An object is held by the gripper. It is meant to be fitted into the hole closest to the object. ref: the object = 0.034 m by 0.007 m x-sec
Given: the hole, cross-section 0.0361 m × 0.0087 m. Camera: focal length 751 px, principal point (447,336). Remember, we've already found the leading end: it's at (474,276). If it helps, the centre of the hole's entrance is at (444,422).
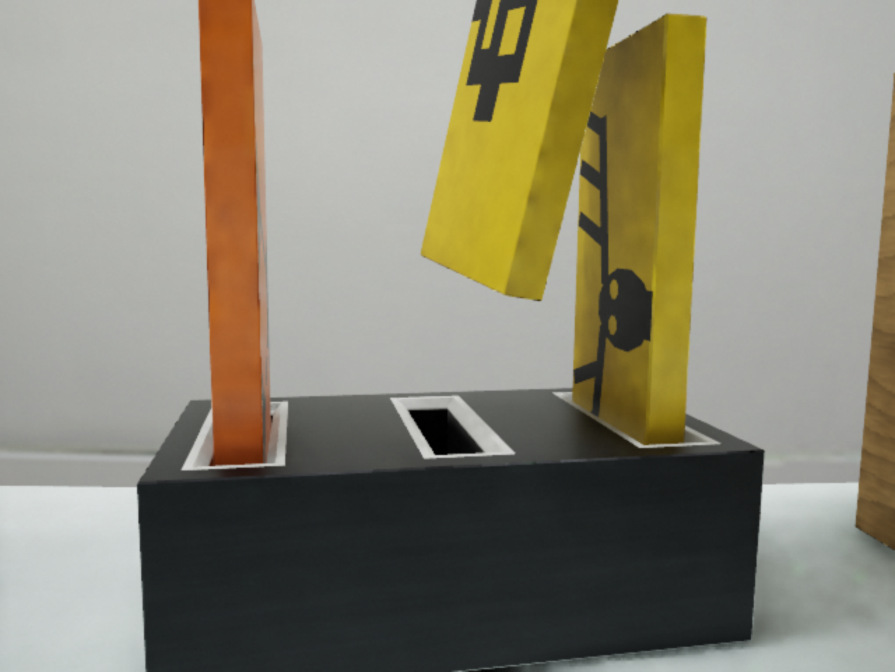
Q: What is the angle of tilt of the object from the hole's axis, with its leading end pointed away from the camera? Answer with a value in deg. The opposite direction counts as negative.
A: 3
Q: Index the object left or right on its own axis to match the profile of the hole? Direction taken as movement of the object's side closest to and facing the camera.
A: left
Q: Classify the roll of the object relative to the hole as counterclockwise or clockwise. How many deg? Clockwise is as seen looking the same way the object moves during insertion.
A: 13° counterclockwise
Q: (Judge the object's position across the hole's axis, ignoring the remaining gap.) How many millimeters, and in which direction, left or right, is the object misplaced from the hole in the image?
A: 5 mm, right
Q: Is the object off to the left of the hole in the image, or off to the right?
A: It's off to the right.
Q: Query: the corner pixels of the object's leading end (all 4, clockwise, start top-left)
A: (418,255), (452,261), (543,302), (503,295)
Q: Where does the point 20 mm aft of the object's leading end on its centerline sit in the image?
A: (502,157)
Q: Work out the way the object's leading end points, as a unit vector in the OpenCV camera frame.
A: [-0.22, 0.96, 0.19]
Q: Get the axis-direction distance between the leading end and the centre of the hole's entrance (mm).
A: 26
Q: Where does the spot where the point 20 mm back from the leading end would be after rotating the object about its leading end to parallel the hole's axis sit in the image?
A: (476,155)
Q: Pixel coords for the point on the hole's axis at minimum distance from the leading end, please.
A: (445,275)
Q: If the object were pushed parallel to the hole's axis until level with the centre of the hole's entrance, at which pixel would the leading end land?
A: (472,424)
